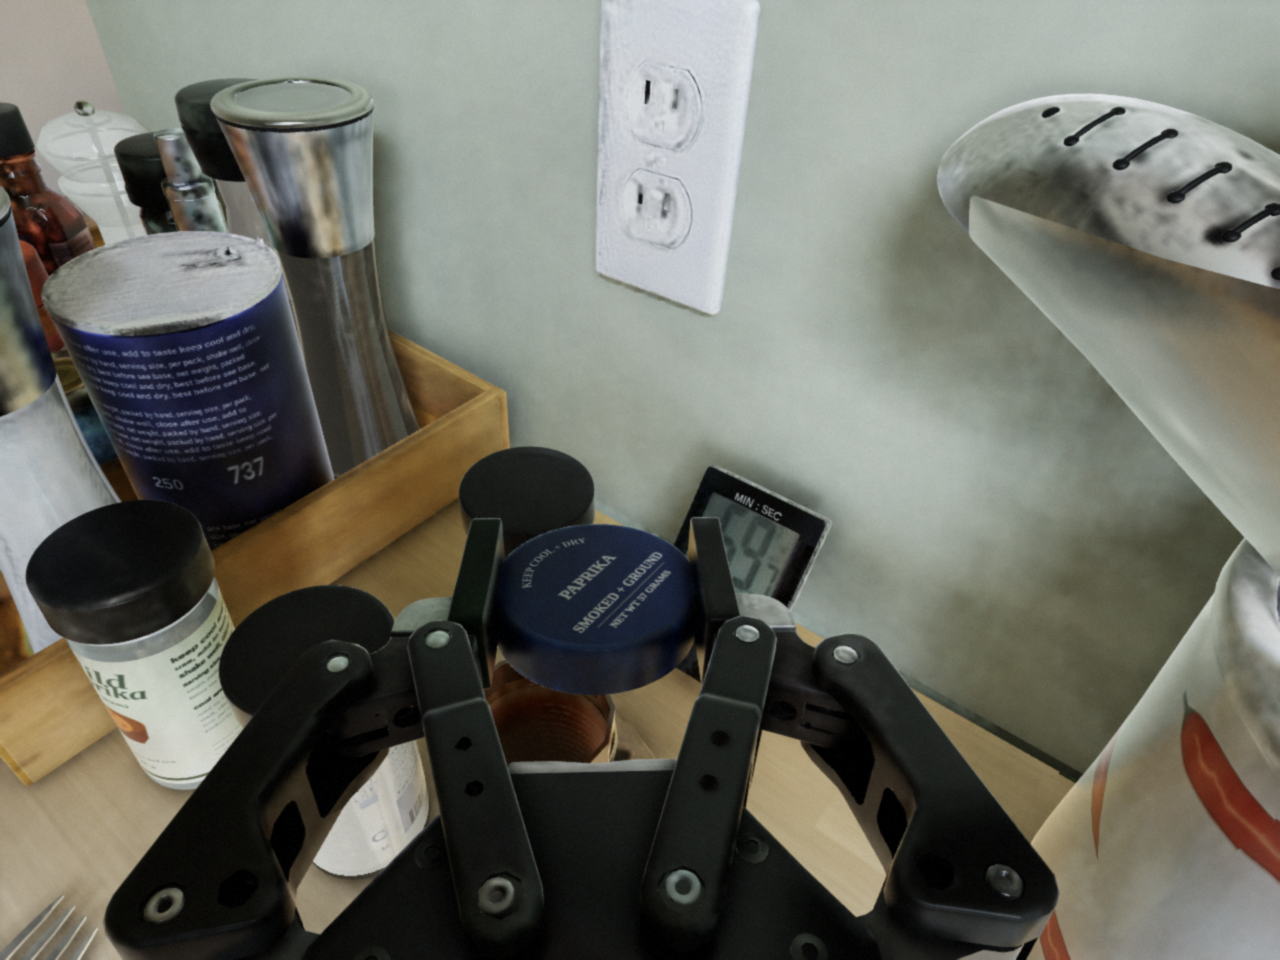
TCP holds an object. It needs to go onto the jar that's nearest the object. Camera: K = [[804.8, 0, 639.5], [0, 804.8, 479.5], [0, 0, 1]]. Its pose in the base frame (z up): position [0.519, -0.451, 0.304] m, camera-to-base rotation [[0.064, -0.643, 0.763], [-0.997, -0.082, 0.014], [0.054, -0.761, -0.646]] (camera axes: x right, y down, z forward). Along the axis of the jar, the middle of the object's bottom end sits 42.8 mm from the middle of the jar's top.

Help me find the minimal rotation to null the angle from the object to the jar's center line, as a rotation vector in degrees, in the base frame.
[2, -10, 0]

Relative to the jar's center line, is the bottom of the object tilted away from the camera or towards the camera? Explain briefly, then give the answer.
If it were straight, the object would be seen about 40° from end-on
It's seen about 49° from end-on
Its back end leans 49 - 40 = 9° away from the camera, so its bottom points towards the camera
So: Towards

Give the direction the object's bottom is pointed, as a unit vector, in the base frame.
[-0.17, -0.04, -0.99]

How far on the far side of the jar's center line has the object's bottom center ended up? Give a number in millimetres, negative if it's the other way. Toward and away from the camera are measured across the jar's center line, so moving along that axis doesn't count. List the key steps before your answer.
Bottom at (596,622), jar at (538,713)
Gap along the axis ≈ 42.8 mm
Pushed straight on, it lands at (593,719)
Its miss has a component of 7.9 px towards the camera
Scale that way ≈ 3.06 px/mm
Offset = 7.9 / 3.06 = 2.6 mm
So: -2.6

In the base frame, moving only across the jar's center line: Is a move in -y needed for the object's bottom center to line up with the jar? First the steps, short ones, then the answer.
Move right ≈ -15.5 mm, along [0.14, -0.99, 0.00]
Move away from the camera ≈ 2.6 mm, along [0.99, 0.14, 0.00]
y: -15.5 × -0.99 + 2.6 × 0.14 = 15.7 mm
So: No
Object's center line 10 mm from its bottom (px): (595,590)
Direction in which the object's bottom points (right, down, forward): [-0.02, 0.86, 0.51]
